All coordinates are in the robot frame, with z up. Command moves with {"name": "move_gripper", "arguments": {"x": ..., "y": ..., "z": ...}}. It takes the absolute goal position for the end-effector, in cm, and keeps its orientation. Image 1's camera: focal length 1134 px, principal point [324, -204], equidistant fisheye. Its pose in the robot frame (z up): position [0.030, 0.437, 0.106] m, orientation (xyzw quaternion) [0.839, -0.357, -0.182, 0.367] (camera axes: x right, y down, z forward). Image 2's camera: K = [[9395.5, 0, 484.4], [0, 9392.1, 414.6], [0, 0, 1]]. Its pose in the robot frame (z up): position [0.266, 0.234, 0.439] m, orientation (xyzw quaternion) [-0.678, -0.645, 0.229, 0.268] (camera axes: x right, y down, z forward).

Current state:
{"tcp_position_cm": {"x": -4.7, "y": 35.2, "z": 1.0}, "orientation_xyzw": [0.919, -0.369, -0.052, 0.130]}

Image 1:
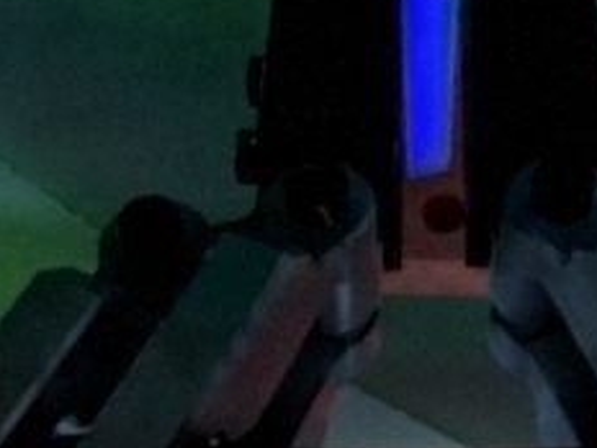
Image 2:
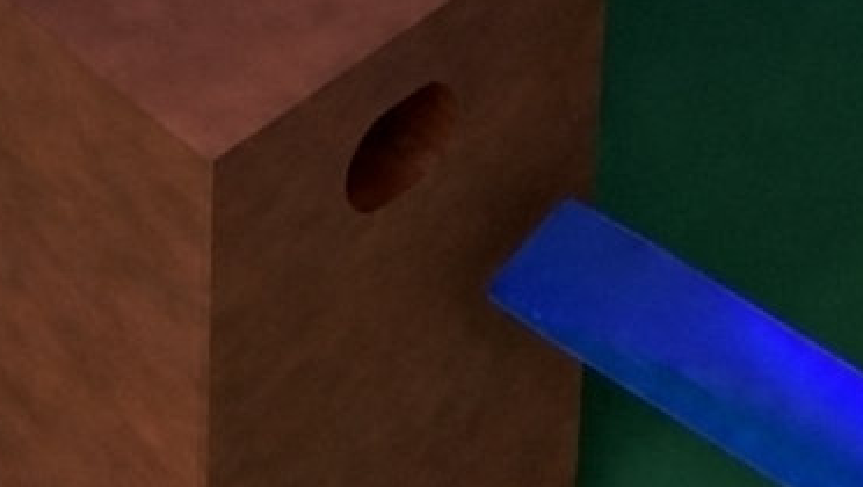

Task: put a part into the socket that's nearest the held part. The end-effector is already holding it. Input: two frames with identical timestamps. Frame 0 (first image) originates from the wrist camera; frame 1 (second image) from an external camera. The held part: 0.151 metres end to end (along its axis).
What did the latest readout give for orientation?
[0.919, -0.369, -0.052, 0.130]
